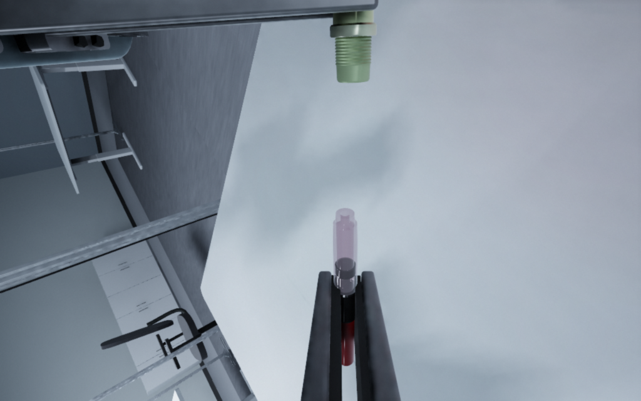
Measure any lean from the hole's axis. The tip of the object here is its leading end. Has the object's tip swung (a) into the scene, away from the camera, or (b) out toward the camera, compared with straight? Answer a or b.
b

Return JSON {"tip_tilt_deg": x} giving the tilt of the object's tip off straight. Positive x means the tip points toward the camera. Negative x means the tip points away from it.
{"tip_tilt_deg": 6}

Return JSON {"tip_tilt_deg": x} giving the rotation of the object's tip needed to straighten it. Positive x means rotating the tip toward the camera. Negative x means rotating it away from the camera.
{"tip_tilt_deg": -6}

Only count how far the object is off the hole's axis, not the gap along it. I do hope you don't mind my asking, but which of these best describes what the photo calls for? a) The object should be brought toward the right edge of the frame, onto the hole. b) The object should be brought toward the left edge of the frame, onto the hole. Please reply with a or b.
a
